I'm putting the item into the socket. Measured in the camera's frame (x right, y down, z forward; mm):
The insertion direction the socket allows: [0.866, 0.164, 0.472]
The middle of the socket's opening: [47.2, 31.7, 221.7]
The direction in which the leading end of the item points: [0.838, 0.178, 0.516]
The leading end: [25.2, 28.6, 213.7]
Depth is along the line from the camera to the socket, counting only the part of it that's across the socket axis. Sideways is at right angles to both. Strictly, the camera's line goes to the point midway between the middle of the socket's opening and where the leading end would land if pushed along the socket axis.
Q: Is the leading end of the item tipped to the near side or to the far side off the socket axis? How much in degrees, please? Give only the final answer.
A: far side, 3°
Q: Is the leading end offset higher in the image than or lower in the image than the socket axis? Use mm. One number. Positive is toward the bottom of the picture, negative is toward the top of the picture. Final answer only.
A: 1
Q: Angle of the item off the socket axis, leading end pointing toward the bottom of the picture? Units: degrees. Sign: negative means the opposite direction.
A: 1
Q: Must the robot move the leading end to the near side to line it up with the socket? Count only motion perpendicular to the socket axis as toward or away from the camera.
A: yes
